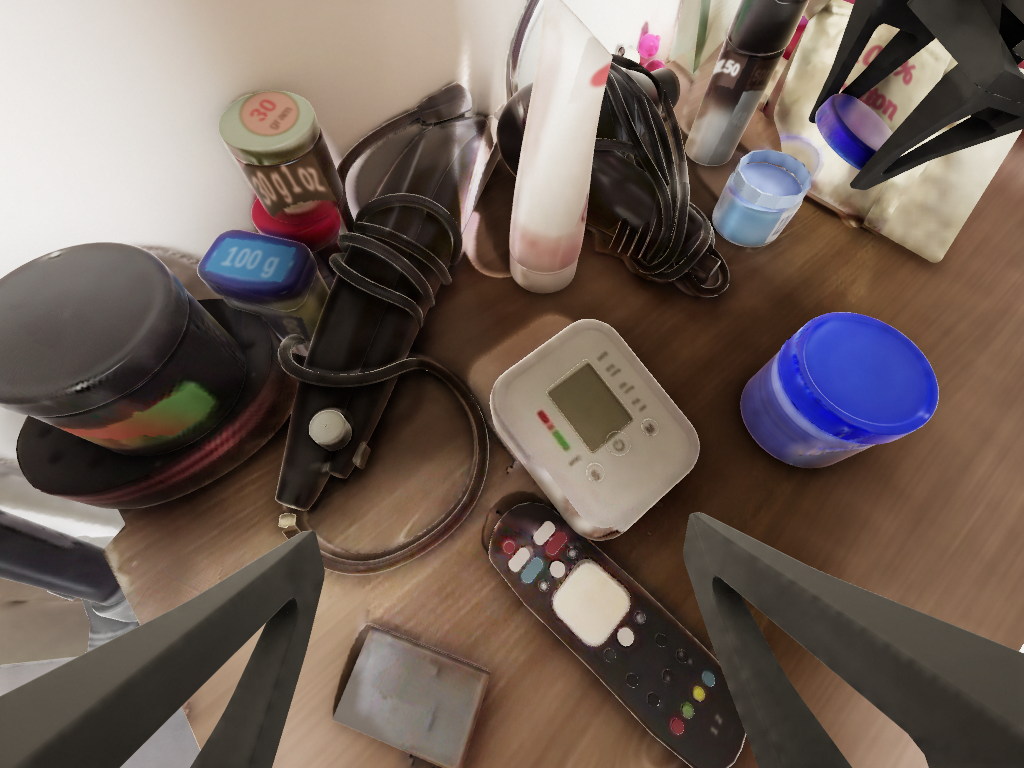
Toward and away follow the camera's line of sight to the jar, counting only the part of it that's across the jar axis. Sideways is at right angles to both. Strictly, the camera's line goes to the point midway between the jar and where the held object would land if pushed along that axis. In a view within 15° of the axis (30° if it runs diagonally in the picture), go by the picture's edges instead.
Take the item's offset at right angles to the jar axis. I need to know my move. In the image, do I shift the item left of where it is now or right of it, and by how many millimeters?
Left of it, 30 mm

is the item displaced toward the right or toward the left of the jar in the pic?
toward the right

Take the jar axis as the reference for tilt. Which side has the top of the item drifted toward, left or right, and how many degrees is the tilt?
Right, 16°
